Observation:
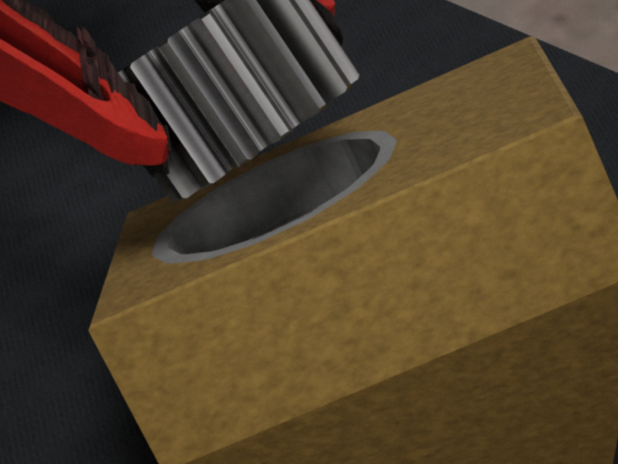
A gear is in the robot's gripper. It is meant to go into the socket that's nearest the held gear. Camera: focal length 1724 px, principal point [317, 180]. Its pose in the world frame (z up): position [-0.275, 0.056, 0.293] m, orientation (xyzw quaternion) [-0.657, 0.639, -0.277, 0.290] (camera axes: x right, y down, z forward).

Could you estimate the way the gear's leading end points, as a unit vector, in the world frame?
[-0.46, -0.57, -0.68]
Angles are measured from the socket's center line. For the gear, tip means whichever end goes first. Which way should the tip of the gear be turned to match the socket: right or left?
Left
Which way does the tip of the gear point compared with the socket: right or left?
Right
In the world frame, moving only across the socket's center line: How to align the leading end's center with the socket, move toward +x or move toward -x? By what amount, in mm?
0.5 mm +x
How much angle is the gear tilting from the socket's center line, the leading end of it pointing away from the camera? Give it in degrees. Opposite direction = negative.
-9
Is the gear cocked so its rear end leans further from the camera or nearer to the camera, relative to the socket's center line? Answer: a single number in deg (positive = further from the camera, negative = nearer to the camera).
9
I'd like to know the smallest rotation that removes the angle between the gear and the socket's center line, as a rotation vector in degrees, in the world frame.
[10, -7, -1]
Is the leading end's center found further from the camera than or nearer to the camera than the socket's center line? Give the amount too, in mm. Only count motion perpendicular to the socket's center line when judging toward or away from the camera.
1.9 mm nearer
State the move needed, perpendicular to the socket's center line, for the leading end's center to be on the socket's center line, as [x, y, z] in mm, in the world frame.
[0.5, 3.3, -1.9]
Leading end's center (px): [266, 139]
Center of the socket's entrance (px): [273, 194]
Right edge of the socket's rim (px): [378, 143]
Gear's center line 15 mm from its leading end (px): [221, 72]
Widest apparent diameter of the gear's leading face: 225 px
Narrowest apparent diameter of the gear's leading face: 16 px
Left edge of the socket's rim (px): [167, 245]
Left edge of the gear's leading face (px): [172, 202]
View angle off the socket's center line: 75°
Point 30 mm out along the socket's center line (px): [205, 53]
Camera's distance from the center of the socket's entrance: 32.7 cm
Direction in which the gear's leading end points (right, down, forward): [0.56, 0.82, 0.11]
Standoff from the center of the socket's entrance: 10.7 mm
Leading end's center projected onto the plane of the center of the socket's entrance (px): [290, 189]
